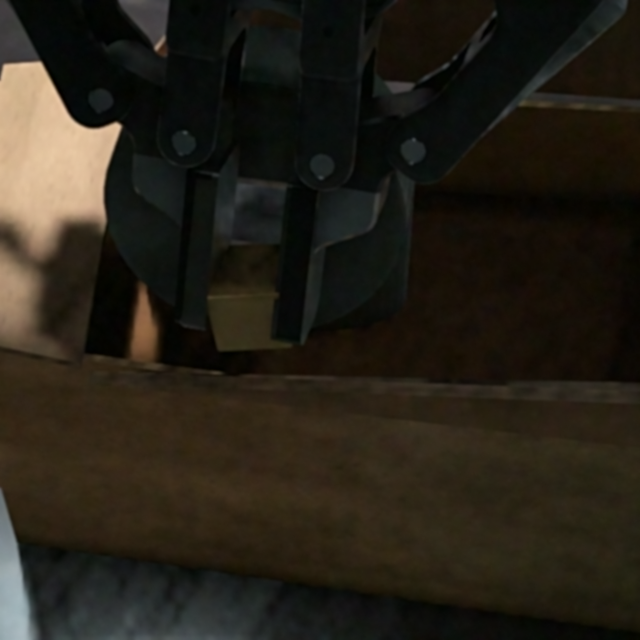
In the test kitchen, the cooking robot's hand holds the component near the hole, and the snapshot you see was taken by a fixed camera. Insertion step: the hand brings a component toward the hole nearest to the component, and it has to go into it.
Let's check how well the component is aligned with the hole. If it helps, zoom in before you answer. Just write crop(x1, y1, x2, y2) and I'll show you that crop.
crop(130, 100, 390, 360)
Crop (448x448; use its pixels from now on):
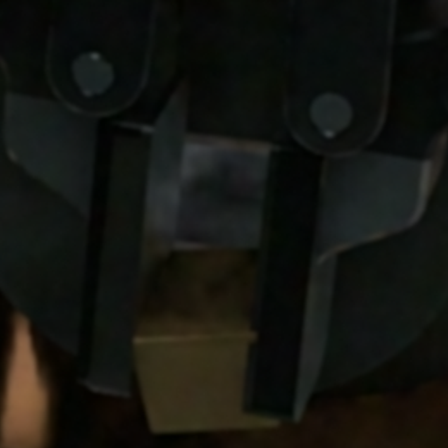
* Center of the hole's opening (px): (212, 196)
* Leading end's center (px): (235, 294)
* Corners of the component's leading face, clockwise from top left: (158, 247), (290, 245), (311, 340), (181, 341)
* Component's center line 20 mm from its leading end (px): (195, 386)
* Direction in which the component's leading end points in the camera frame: [0.23, -0.59, 0.77]
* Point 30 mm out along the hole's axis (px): (178, 331)
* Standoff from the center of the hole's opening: 20.6 mm
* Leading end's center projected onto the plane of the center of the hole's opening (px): (256, 202)
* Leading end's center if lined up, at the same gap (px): (189, 287)
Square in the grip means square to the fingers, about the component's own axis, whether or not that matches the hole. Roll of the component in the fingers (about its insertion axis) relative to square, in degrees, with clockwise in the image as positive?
-14°
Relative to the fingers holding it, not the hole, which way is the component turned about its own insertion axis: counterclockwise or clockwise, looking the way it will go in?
Counterclockwise
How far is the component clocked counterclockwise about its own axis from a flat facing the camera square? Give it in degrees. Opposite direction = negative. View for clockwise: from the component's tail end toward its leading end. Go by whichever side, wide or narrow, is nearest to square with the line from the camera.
30
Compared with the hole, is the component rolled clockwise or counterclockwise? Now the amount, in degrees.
Counterclockwise, 14 degrees
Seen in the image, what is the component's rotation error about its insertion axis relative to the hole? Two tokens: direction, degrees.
anticlockwise 14
